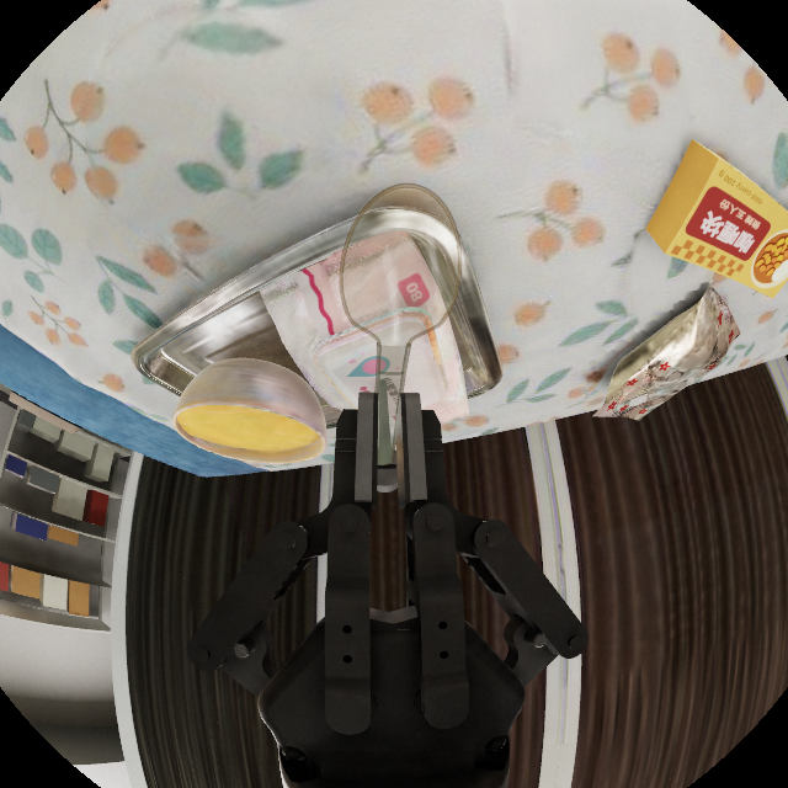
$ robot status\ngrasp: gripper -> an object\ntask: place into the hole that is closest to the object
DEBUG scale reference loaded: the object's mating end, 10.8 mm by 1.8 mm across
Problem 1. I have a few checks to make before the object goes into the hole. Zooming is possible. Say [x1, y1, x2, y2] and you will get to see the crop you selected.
[320, 400, 450, 530]
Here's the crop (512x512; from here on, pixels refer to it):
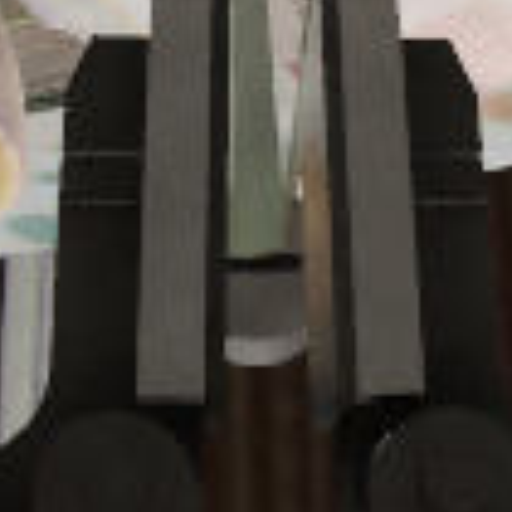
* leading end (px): [243, 254]
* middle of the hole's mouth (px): [259, 262]
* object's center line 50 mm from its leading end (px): [264, 41]
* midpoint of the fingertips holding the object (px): [268, 82]
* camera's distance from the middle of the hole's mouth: 17.1 cm
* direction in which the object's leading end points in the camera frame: [-0.07, 0.58, 0.81]
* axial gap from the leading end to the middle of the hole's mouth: 1.6 mm
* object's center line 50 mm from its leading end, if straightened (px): [258, 96]
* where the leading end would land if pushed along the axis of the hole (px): [243, 258]

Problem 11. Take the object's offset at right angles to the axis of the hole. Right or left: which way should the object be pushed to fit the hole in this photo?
It should be pushed to the right.

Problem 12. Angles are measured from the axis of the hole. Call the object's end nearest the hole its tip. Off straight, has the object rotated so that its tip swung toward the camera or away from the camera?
Toward the camera

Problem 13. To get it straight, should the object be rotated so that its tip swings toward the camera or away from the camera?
Away from the camera
